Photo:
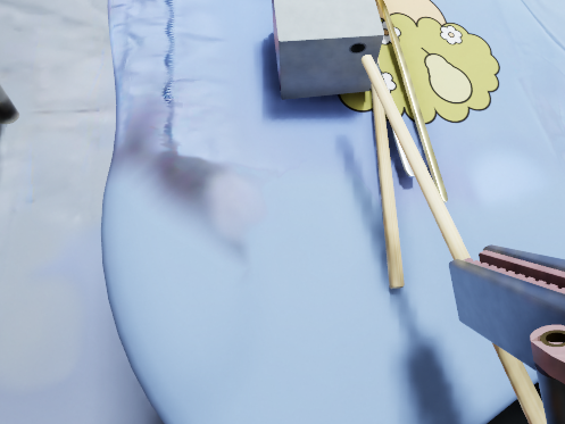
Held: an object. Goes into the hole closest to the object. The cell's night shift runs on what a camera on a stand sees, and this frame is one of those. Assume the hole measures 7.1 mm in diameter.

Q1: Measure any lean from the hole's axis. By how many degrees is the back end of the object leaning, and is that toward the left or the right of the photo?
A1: 10°, toward the right.
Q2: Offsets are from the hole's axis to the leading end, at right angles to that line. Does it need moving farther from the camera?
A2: Yes.
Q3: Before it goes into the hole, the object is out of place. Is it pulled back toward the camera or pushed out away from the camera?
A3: Pulled back
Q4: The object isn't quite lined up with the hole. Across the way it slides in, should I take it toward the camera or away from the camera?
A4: away
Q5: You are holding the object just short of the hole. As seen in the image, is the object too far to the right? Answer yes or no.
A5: Yes
